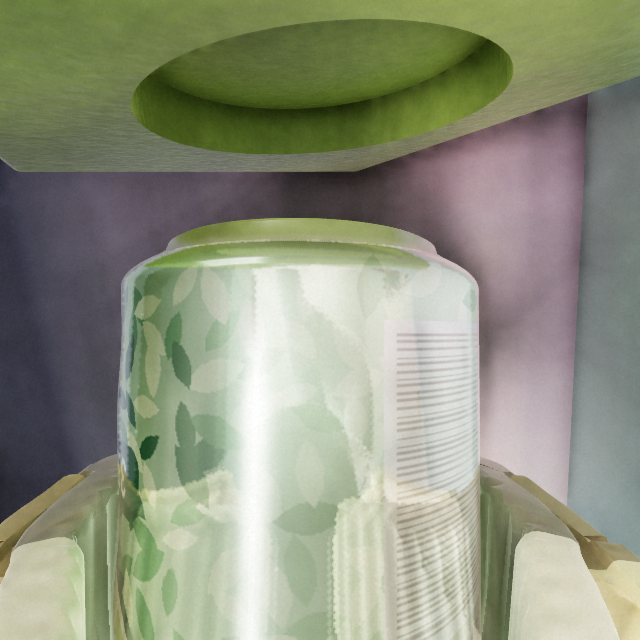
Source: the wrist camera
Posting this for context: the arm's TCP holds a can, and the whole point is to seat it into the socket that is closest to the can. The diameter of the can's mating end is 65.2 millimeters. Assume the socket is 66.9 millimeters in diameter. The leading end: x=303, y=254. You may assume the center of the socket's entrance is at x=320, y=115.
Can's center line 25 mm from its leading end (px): x=302, y=378
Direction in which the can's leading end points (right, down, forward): [0.01, -1.00, 0.03]
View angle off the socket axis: 74°
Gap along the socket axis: 26.0 mm
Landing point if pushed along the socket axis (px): x=291, y=113
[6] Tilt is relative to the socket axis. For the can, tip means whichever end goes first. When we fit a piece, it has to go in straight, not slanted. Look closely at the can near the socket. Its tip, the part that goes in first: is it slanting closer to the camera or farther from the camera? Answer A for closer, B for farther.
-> B
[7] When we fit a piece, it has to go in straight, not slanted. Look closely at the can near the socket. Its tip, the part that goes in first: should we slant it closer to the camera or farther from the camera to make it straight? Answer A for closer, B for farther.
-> A
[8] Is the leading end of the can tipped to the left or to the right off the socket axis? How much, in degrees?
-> Right, 5°
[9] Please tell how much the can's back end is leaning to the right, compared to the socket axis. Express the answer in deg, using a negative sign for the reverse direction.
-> -5
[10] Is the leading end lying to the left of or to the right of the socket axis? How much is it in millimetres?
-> Left, 5.6 mm
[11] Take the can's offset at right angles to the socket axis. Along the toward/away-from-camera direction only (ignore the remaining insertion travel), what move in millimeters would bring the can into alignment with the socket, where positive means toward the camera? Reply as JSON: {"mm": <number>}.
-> {"mm": -2.9}
